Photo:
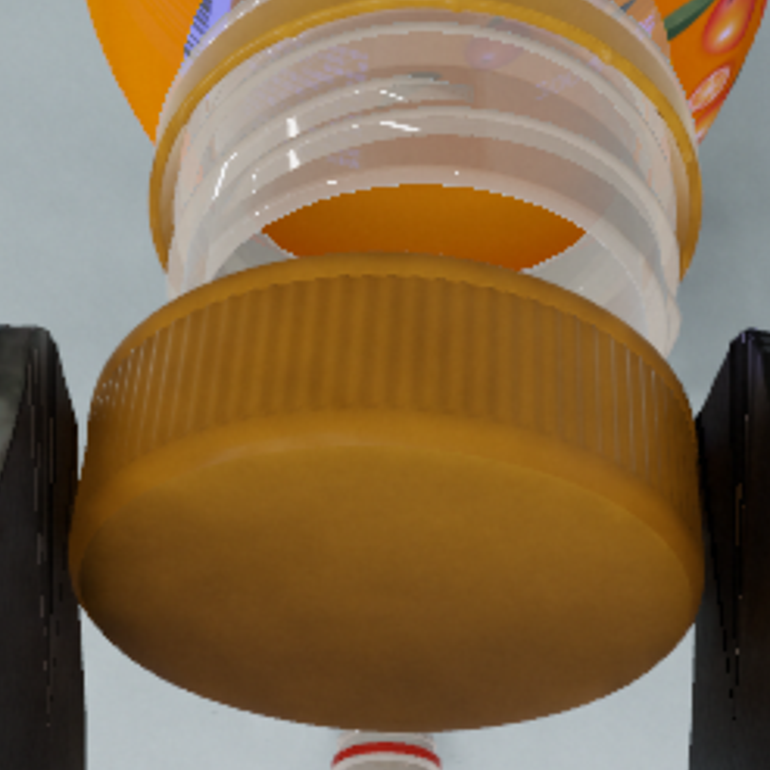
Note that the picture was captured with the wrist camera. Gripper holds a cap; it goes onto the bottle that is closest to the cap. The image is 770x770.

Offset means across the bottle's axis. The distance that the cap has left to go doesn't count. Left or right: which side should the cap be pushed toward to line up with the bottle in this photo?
right
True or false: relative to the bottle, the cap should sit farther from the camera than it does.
False
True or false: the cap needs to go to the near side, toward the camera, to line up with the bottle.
True
